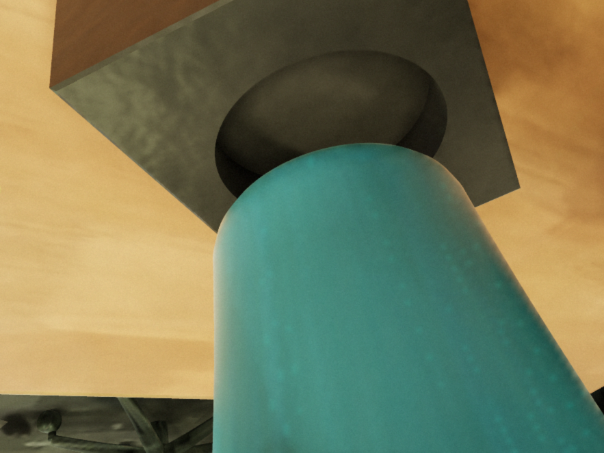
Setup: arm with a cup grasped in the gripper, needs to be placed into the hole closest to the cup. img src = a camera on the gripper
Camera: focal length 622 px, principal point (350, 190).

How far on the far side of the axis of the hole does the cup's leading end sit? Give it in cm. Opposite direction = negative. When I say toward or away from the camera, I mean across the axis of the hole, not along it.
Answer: -0.41

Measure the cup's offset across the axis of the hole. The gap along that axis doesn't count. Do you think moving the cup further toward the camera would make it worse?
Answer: Yes

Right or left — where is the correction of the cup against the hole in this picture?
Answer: Right

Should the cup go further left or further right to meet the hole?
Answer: right

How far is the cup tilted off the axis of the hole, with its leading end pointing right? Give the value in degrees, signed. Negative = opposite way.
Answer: 0

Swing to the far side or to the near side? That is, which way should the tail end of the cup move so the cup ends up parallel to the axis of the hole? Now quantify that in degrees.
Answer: 0°
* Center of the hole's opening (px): (334, 145)
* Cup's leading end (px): (337, 217)
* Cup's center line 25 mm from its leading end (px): (362, 308)
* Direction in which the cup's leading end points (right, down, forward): [-0.23, -0.76, 0.60]
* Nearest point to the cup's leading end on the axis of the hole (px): (358, 221)
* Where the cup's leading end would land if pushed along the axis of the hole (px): (315, 141)
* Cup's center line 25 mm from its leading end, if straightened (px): (363, 307)
